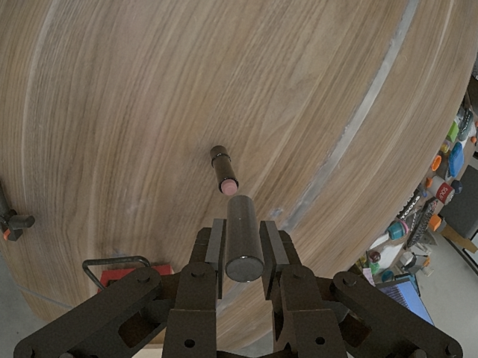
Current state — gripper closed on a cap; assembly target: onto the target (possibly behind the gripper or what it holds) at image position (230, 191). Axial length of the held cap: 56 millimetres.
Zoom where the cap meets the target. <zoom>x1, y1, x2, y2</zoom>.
<zoom>190, 160, 290, 260</zoom>
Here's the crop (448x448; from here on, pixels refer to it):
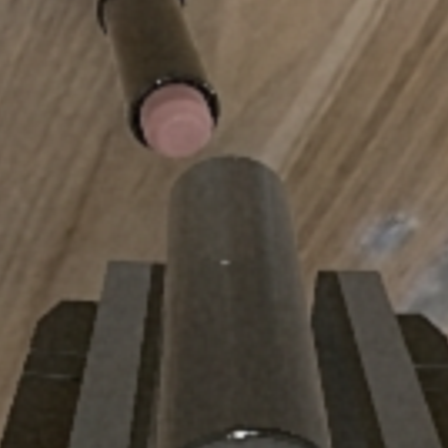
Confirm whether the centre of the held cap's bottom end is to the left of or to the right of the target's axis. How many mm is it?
3.3 mm right
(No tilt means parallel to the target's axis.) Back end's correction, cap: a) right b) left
a
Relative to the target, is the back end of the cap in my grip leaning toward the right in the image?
No
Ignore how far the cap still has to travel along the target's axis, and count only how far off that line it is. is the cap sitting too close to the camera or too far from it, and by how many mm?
too far from the camera, 1.2 mm
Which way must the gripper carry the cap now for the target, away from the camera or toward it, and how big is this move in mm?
Toward the camera, 1.2 mm.
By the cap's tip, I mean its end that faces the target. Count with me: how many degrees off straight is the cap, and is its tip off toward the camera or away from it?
10 degrees, away from the camera.
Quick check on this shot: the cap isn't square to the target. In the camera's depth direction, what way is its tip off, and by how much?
Away from the camera, 10°
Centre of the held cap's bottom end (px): (228,210)
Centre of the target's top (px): (181,137)
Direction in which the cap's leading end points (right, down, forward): [-0.03, -0.39, 0.92]
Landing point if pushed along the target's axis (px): (202,137)
